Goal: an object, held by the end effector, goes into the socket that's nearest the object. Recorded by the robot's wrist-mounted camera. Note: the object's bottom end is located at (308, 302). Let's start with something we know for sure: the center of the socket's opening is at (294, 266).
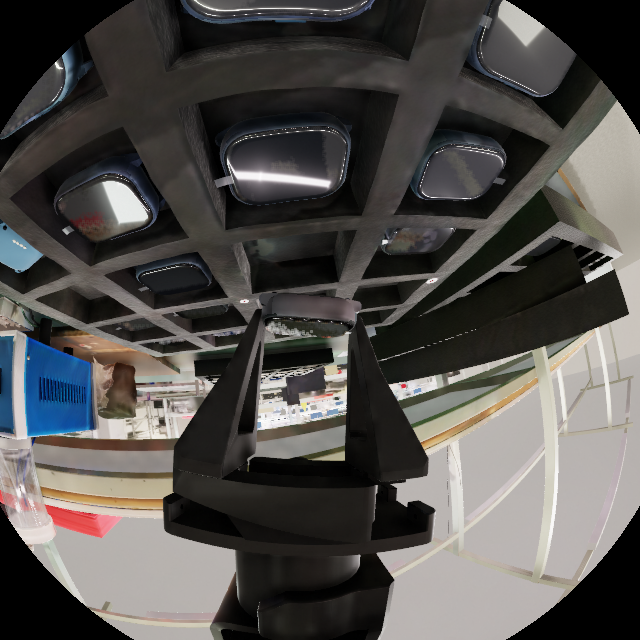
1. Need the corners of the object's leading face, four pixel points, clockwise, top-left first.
(270, 288), (353, 295), (338, 314), (272, 309)

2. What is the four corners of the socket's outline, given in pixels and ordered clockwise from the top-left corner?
(229, 243), (357, 229), (338, 282), (251, 293)

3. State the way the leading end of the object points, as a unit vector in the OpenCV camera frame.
[0.04, -0.96, 0.27]

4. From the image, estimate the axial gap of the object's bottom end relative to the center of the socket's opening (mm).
22.4 mm

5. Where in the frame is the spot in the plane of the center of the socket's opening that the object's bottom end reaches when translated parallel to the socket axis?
(302, 264)

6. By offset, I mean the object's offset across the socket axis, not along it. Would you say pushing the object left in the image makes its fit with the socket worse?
No

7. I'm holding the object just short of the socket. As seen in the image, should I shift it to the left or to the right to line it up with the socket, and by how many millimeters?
To the left, 4.4 mm

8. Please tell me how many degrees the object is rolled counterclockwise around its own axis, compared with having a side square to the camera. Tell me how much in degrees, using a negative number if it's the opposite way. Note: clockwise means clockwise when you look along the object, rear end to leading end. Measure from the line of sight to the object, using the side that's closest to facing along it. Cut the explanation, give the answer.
-5

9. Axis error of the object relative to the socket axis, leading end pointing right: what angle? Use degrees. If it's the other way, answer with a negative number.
12

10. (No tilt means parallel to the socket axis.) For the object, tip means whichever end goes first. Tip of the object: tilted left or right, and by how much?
Right by 12°

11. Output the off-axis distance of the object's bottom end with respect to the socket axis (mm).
4.4 mm
